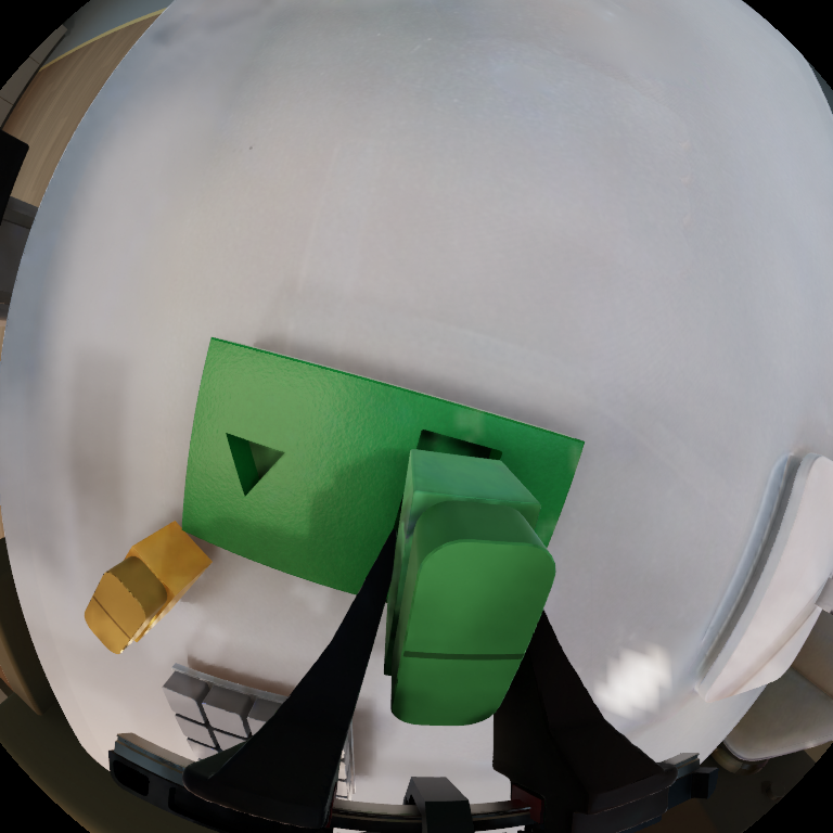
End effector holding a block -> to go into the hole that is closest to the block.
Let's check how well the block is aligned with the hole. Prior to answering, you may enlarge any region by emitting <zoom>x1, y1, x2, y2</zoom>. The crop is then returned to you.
<zoom>230, 350, 620, 740</zoom>
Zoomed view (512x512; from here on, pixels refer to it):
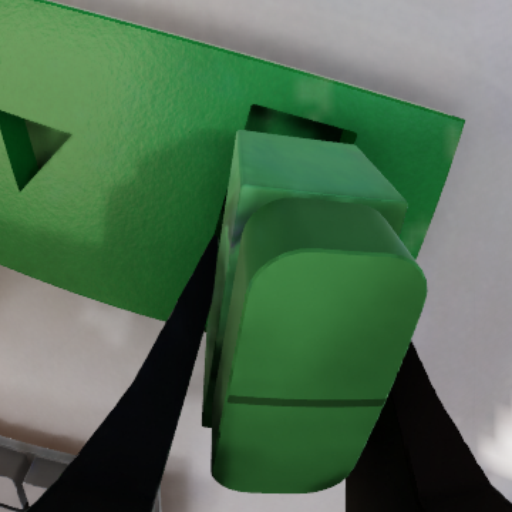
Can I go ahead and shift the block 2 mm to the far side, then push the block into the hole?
Not yet. That move goes the wrong way. Swing the block's back end 4° to the near side, pivoting on its leading end. Roll it 7° clockwise, as seen from its back end. Move the block 2 mm to the near side. Then guide it straight in.
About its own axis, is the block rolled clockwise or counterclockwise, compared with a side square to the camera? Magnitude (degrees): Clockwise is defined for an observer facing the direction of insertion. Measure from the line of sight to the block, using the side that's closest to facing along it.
Clockwise, 20°
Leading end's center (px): (277, 247)
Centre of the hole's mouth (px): (274, 220)
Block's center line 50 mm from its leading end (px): (303, 375)
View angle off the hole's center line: 21°
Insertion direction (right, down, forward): [0.00, -0.09, 1.00]
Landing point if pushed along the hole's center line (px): (274, 227)
